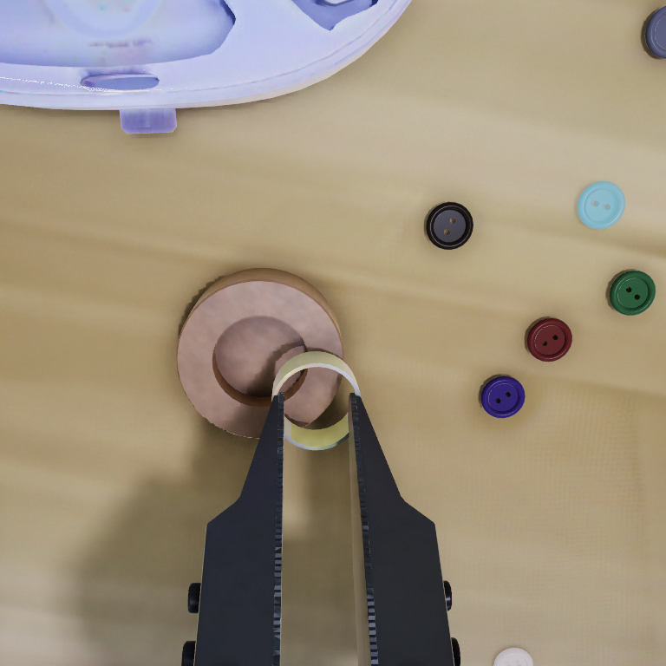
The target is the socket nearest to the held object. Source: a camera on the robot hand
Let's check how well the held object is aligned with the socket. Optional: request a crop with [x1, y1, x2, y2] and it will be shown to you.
[160, 240, 540, 620]
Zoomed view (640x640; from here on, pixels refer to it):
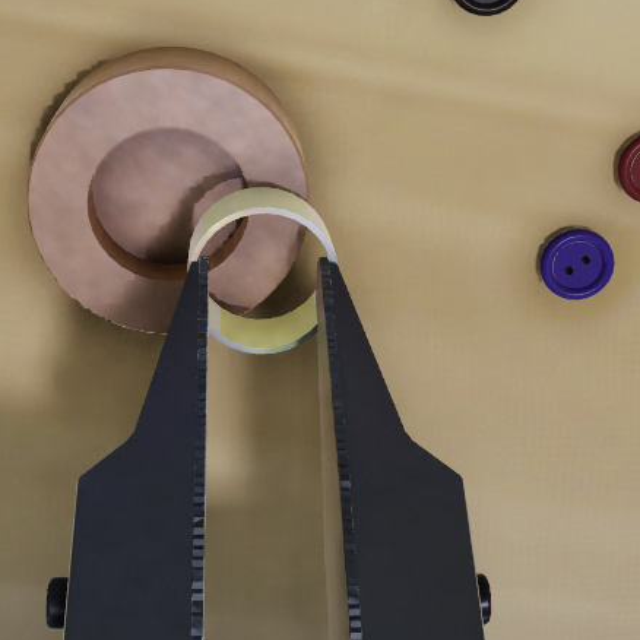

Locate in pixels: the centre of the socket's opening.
(168, 205)

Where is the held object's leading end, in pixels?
(260, 256)

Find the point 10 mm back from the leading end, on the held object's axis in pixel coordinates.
(263, 279)

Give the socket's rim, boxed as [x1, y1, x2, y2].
[87, 126, 249, 280]

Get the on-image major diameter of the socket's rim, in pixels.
163 px

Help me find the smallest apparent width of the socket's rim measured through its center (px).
153 px

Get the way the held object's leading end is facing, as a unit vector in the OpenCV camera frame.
[-0.06, -0.21, 0.98]

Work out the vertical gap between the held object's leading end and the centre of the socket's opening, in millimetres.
3 mm

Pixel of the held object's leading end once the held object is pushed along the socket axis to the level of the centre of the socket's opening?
(260, 248)

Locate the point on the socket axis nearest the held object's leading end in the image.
(167, 213)

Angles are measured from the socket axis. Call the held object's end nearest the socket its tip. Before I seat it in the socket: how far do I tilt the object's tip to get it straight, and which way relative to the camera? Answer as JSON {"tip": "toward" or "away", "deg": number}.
{"tip": "toward", "deg": 3.8}

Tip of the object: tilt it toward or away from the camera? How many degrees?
Toward, 3.8°

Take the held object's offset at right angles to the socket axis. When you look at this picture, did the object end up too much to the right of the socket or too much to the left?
right

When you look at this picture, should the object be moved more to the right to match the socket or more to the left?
left

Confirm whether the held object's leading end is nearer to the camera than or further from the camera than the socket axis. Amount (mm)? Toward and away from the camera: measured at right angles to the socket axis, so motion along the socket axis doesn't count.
Further, 6 mm
